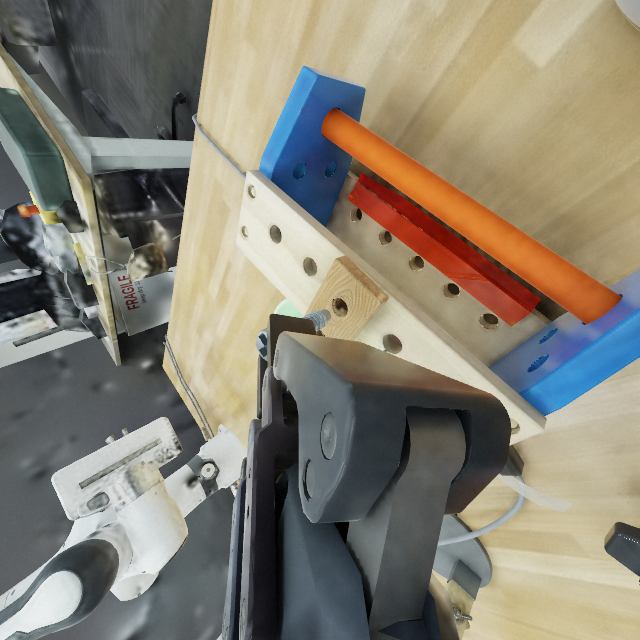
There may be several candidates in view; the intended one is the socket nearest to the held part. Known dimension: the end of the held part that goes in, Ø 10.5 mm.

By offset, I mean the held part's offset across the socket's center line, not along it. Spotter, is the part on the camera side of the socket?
Yes
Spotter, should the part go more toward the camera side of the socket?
No
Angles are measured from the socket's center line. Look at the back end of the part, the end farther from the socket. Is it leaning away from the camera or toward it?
Toward it
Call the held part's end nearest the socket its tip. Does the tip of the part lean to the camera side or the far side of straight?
It leans to the far side, by 11°.
